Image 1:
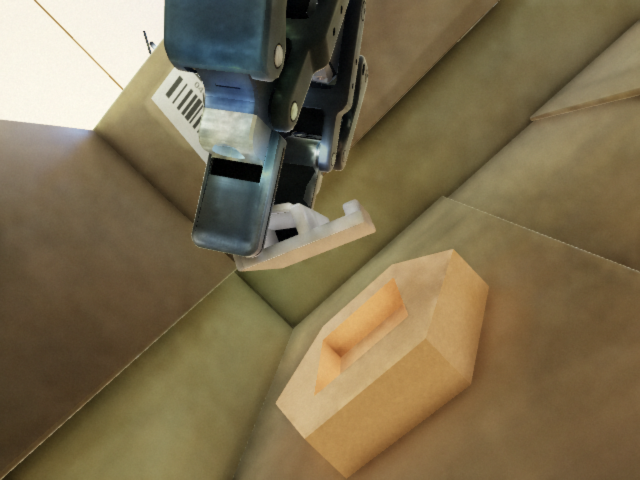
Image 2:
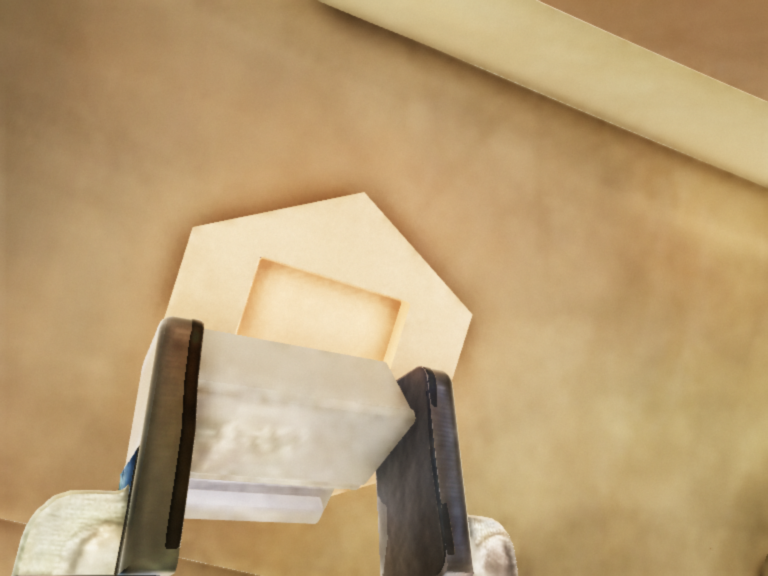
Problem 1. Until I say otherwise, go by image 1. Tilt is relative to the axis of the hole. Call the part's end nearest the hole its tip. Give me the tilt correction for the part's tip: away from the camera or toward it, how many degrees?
Away from the camera, 11°

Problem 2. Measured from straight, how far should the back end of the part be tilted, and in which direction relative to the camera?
11°, toward the camera

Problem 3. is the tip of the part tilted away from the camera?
no

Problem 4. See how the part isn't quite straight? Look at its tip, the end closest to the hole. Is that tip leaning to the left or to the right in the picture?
Left

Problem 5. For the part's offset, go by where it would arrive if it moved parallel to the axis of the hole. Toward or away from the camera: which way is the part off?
Toward the camera

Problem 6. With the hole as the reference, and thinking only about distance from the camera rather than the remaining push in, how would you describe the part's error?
Closer to the camera than the target

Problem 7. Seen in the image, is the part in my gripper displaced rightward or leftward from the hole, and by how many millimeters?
Rightward, 9.7 mm
